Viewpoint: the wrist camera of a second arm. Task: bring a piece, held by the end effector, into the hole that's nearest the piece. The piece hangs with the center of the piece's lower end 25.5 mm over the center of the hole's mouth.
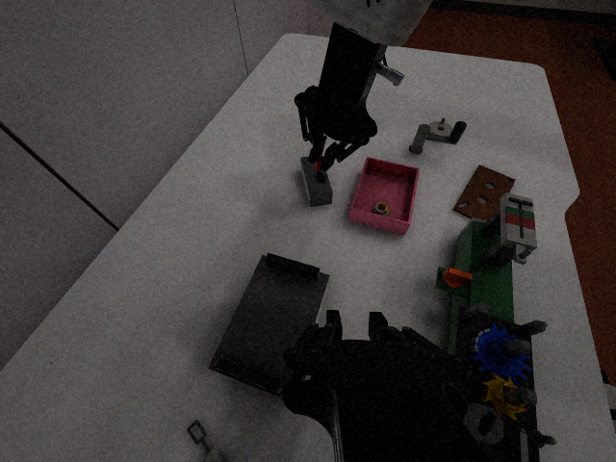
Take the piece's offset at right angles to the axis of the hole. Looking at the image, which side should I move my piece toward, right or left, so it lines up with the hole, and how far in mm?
Right, 2.1 mm
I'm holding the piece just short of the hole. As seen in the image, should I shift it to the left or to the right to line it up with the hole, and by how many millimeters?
To the right, 2.1 mm
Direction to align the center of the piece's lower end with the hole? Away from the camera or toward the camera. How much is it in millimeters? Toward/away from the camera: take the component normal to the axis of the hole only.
2.5 mm away
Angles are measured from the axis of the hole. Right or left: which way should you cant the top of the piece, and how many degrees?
Left, 8 degrees
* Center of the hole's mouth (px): [319, 176]
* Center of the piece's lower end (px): [318, 164]
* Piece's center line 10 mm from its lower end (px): [319, 158]
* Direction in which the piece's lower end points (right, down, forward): [-0.13, 0.44, 0.89]
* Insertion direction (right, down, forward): [0.01, 0.54, 0.84]
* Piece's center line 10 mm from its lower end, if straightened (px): [318, 158]
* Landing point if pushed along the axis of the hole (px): [318, 178]
